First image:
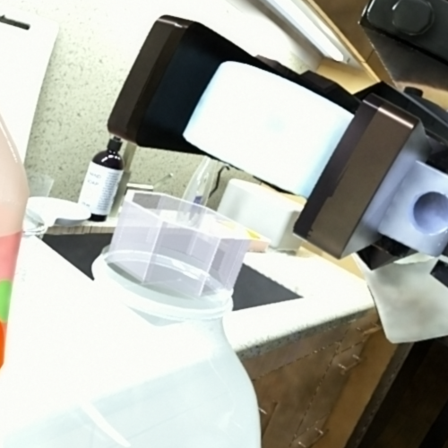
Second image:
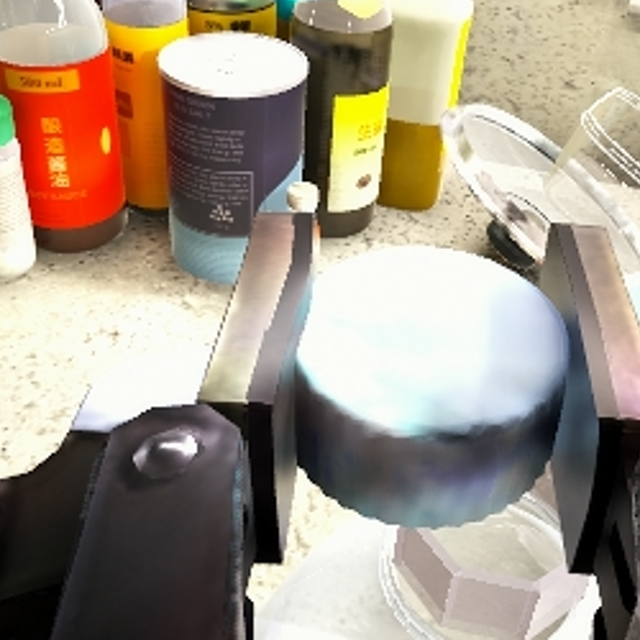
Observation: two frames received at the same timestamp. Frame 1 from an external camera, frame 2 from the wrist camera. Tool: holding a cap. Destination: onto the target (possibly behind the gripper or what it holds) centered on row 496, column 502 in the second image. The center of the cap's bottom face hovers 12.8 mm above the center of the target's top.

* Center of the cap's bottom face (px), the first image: (267, 172)
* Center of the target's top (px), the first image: (187, 213)
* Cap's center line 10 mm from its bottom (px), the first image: (294, 121)
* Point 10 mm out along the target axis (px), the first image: (207, 163)
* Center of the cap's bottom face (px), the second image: (419, 415)
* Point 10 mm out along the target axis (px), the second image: (516, 444)
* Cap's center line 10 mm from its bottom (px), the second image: (424, 354)
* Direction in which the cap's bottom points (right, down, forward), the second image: [-0.05, 0.83, 0.56]
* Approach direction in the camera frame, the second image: [-0.10, 0.82, 0.56]
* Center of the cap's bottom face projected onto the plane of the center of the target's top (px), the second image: (408, 483)
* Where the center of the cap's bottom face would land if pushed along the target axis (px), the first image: (238, 238)

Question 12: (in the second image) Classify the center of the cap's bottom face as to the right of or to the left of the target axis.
Left

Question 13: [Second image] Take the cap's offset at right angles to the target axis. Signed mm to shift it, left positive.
-12.2 mm
